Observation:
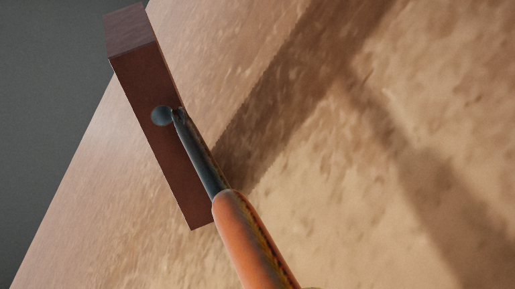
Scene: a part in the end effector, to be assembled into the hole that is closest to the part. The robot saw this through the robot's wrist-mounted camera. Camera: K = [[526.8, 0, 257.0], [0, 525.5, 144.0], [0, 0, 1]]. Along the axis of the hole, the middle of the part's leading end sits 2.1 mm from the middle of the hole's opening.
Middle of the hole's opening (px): x=162, y=115
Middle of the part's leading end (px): x=176, y=111
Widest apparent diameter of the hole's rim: 21 px
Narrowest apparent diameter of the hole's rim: 19 px
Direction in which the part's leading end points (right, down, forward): [-0.38, -0.54, 0.75]
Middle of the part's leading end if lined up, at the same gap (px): x=163, y=119
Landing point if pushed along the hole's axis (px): x=175, y=107
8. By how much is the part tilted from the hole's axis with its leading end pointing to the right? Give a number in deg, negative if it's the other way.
-5
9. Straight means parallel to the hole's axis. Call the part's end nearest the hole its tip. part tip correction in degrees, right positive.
5
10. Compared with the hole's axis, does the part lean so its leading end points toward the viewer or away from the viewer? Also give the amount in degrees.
5° toward
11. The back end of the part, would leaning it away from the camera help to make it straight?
No
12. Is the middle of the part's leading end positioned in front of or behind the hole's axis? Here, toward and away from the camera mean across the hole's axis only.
In front
